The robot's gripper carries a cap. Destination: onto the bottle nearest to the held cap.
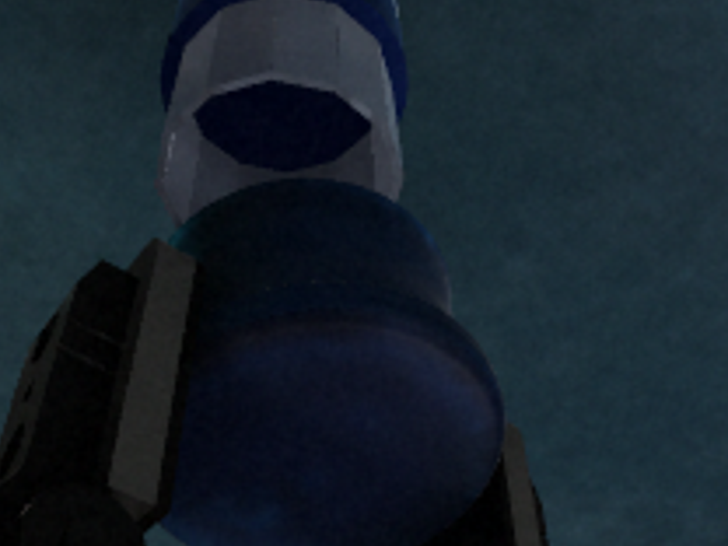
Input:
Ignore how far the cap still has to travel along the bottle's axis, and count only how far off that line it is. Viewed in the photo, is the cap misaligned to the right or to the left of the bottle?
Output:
Right

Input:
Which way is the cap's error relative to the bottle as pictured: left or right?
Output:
Right

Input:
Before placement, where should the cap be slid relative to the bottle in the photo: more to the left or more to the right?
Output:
It should be slid more to the left.

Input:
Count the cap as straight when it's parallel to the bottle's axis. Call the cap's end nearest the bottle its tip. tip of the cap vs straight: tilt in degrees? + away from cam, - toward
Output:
+8°

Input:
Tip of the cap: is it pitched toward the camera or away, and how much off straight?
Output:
Away, 8°

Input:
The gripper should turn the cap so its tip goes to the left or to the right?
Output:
So the tip goes to the right.

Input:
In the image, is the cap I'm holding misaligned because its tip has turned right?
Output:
No

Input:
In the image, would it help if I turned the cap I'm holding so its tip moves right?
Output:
Yes

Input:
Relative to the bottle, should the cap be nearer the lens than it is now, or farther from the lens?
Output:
Nearer
